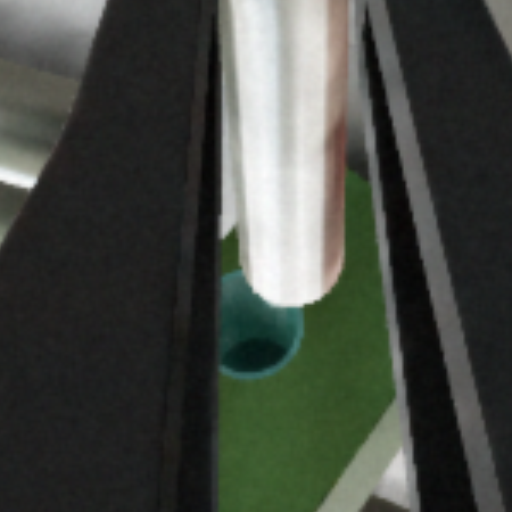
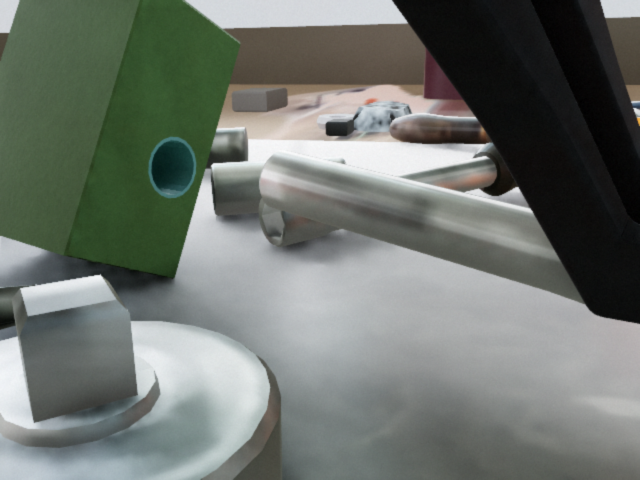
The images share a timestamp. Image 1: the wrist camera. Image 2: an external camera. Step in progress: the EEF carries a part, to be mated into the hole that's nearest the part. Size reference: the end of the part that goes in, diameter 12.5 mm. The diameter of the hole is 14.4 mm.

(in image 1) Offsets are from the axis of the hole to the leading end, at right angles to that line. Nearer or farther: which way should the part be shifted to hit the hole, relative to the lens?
Farther
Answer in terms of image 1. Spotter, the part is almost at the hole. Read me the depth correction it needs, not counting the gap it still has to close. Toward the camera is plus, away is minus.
-5.2 mm
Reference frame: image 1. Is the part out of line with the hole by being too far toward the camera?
Yes
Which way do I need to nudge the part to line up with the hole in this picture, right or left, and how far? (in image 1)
Left, 6.5 mm
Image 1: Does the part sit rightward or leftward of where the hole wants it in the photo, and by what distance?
Rightward, 6.5 mm
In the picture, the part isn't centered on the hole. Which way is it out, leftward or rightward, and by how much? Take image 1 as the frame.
Rightward, 6.5 mm
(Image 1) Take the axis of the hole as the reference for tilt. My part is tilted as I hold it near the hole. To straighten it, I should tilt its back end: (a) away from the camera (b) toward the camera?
b
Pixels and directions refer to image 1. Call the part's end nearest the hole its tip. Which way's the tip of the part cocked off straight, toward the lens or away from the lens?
Toward
